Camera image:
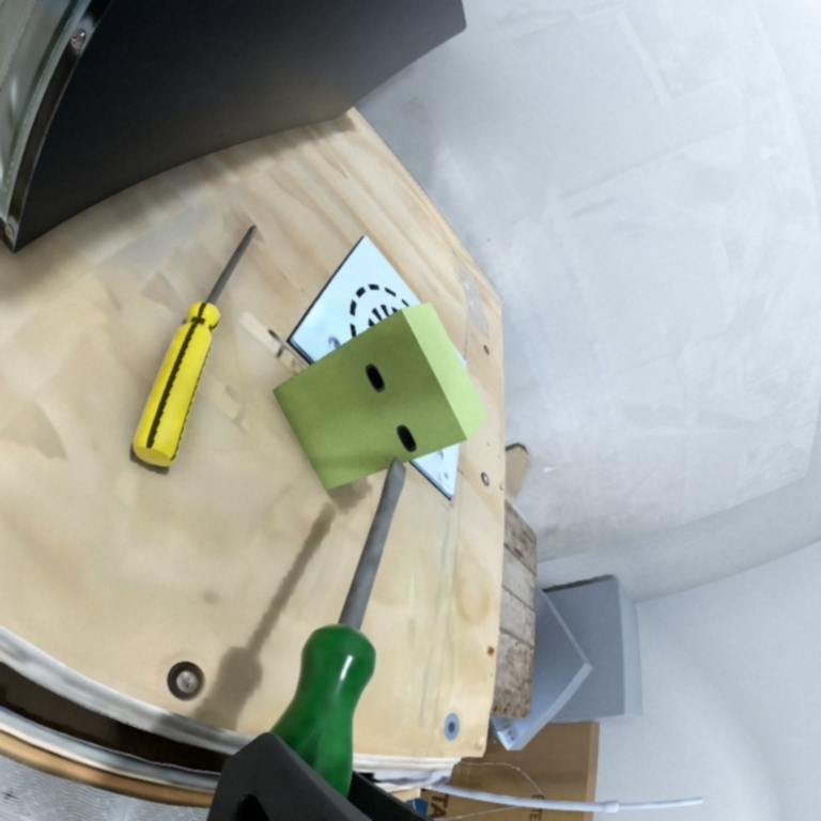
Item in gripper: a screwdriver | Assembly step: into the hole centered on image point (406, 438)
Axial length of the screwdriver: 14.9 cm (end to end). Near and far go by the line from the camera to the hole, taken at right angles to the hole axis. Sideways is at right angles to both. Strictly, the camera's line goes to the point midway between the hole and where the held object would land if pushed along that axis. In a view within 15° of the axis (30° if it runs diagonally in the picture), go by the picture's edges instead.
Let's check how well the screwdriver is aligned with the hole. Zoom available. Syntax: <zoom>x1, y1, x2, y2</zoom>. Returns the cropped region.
<zoom>320, 420, 430, 530</zoom>
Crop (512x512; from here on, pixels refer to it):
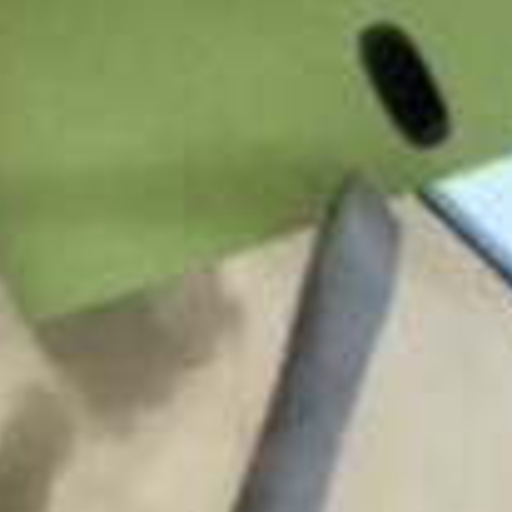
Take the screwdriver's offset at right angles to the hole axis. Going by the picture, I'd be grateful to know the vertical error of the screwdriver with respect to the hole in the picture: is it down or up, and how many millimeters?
Down, 5.3 mm
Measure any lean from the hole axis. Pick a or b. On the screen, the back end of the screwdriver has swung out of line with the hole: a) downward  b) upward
a
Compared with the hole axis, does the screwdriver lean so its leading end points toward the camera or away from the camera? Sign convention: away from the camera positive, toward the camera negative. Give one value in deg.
4
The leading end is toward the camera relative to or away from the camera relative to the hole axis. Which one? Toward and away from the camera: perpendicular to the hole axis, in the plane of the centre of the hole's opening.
away
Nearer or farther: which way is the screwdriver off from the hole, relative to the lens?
Farther
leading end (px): (376, 198)
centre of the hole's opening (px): (404, 85)
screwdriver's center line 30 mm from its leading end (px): (300, 438)
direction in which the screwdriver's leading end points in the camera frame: [0.16, -0.47, 0.87]
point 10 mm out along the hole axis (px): (351, 132)
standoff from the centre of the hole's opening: 2.3 mm
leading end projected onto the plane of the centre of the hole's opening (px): (387, 186)
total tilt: 17°
